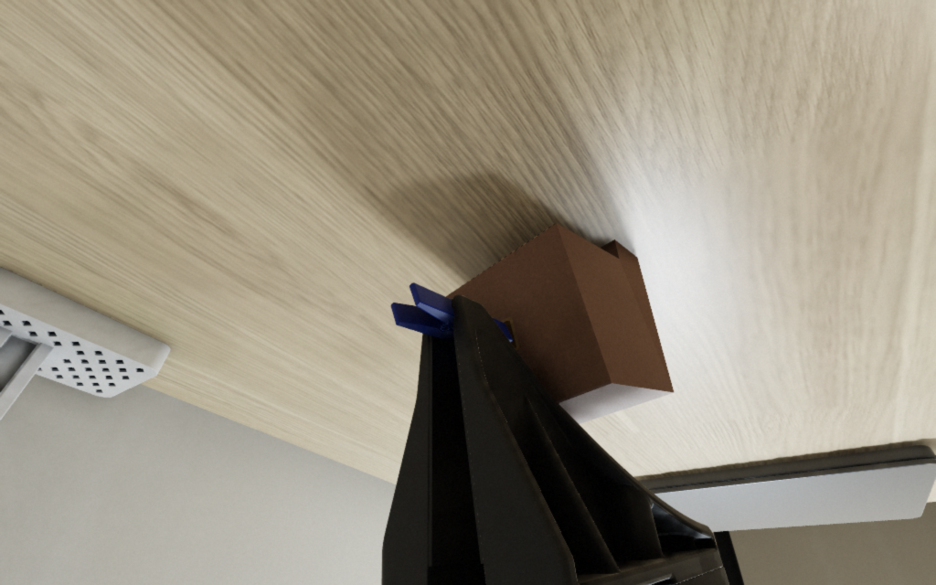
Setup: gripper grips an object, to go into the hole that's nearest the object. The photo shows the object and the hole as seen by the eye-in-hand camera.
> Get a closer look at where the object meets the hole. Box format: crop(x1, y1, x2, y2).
crop(380, 240, 540, 400)
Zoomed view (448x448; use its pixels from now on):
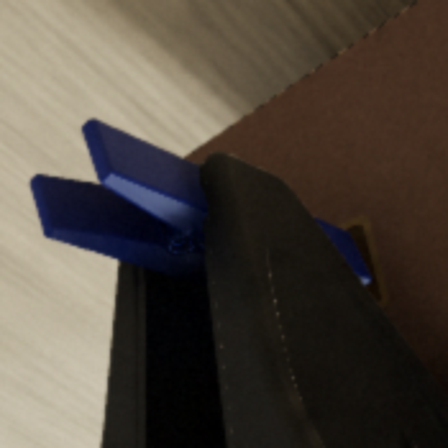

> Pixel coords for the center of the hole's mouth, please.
(333,282)

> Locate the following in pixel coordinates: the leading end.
(337,277)

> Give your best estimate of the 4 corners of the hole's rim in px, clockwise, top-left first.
(287,261), (361,220), (383,305), (305,343)

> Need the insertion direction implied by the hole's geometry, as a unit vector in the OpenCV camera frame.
[0.70, 0.21, 0.68]

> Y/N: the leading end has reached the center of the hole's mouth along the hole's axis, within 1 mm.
No

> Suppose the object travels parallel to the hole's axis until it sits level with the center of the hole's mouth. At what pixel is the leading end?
(371,285)

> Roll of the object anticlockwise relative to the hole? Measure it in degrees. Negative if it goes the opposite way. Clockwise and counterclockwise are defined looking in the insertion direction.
15

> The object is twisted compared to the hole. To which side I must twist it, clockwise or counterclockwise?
Clockwise

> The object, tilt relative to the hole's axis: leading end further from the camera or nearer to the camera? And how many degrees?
Further, 1 deg

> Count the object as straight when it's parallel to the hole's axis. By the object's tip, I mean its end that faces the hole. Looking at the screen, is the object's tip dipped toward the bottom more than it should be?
Yes

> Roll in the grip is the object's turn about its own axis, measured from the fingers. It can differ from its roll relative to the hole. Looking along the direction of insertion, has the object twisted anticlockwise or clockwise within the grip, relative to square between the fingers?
anticlockwise

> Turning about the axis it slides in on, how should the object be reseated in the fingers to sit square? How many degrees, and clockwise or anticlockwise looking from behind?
18 degrees clockwise

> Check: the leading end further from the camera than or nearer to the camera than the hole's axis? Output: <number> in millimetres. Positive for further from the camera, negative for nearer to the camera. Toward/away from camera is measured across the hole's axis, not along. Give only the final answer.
-6.5
